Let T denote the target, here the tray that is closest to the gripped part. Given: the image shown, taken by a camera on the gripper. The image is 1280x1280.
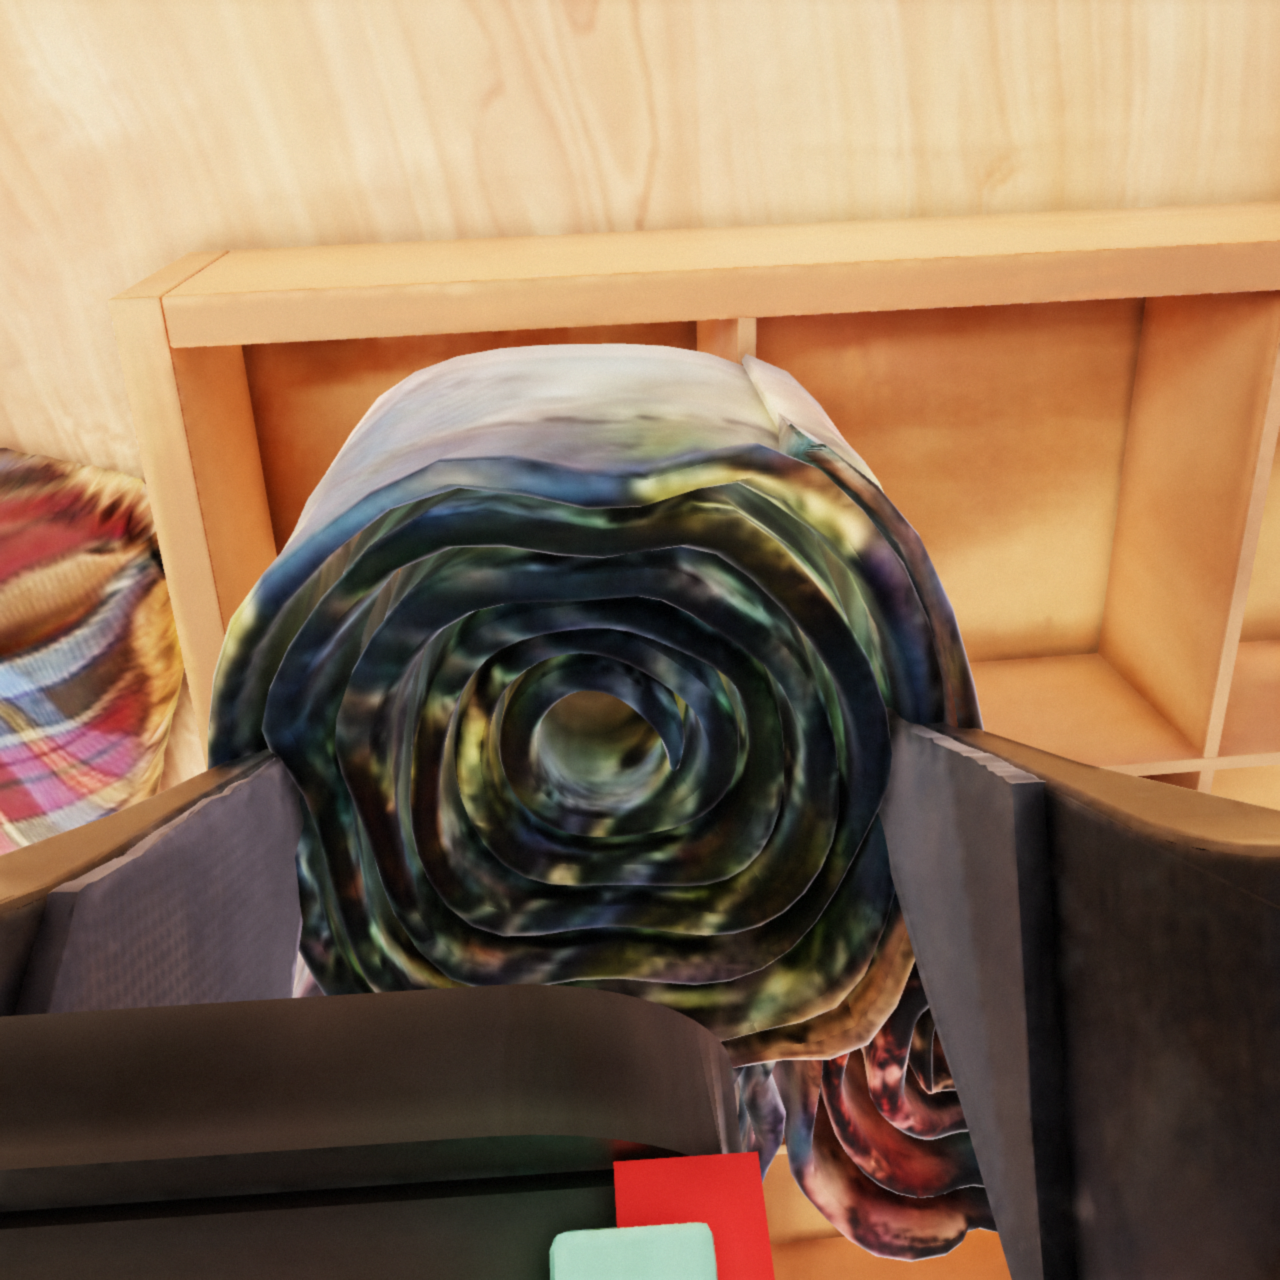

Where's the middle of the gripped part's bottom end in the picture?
(598, 598)
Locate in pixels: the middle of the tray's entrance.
(483, 595)
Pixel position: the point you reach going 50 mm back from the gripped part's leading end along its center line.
(603, 763)
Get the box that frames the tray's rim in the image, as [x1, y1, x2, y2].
[167, 315, 740, 836]
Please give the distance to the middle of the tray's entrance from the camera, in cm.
19.5 cm
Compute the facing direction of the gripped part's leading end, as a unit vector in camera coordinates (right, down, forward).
[-0.04, -0.42, 0.91]
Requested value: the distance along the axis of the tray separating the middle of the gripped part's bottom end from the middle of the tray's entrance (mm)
4 mm
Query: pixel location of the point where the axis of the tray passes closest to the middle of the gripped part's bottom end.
(483, 604)
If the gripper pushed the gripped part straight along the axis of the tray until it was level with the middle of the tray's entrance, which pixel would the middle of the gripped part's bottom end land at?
(596, 590)
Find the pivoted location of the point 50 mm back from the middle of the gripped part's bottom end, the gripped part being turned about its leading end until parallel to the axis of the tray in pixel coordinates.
(627, 762)
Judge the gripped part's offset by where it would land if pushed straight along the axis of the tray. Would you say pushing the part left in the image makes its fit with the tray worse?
No
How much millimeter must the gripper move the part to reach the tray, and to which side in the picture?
18 mm to the left
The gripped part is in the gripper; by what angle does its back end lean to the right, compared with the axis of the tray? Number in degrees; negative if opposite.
-3
